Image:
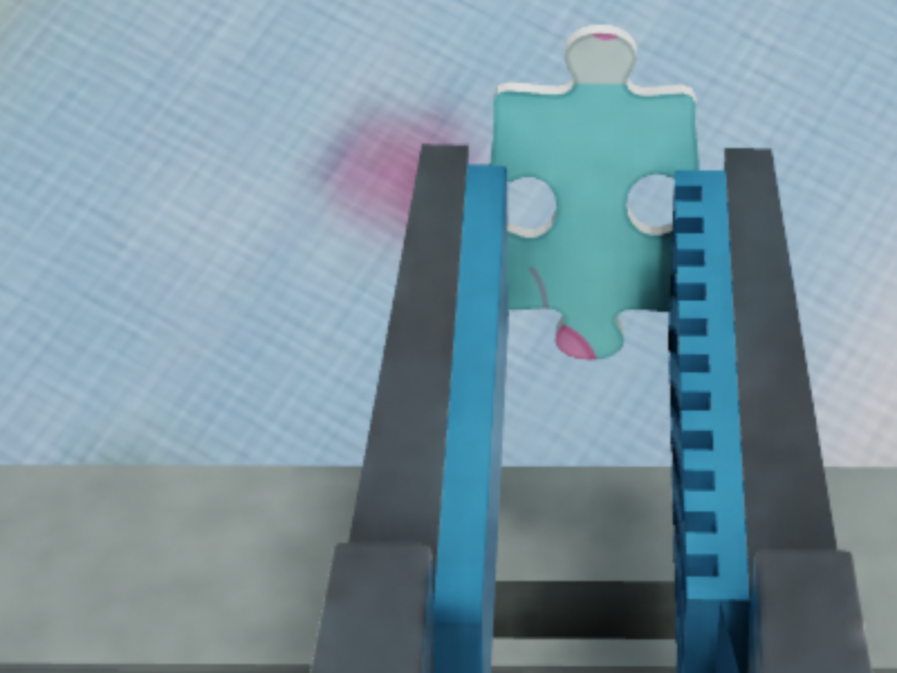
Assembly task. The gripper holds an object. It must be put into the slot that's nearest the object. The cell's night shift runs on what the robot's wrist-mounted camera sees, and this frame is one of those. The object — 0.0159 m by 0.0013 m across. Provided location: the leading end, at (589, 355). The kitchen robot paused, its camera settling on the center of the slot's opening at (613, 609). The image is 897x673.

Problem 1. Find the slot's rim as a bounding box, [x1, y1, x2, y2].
[486, 580, 741, 639]
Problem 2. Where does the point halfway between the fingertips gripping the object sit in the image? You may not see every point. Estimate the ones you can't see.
(595, 243)
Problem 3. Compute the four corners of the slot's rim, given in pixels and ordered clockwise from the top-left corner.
(490, 580), (738, 581), (741, 639), (486, 638)
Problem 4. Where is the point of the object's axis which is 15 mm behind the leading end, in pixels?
(592, 195)
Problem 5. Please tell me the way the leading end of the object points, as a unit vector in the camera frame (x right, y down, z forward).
[0.00, 0.83, 0.56]
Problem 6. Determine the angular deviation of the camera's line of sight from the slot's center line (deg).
44.7
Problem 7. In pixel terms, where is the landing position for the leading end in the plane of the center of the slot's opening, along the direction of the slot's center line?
(591, 603)
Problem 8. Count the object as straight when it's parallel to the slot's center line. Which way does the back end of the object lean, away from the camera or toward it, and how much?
Away from the camera, 4.8 degrees.
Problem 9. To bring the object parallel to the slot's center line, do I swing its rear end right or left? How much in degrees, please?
1.5° left
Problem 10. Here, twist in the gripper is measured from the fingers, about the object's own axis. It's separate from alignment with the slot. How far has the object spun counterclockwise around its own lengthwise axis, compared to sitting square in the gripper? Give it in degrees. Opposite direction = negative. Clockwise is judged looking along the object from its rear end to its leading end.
-0.4
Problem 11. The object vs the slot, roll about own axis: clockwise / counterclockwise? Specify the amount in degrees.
0.3° clockwise
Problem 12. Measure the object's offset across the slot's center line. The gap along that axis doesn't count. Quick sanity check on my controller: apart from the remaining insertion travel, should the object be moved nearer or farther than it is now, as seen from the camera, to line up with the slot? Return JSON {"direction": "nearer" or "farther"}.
{"direction": "nearer"}
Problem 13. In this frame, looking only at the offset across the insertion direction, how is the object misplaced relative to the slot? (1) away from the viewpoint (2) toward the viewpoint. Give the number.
1
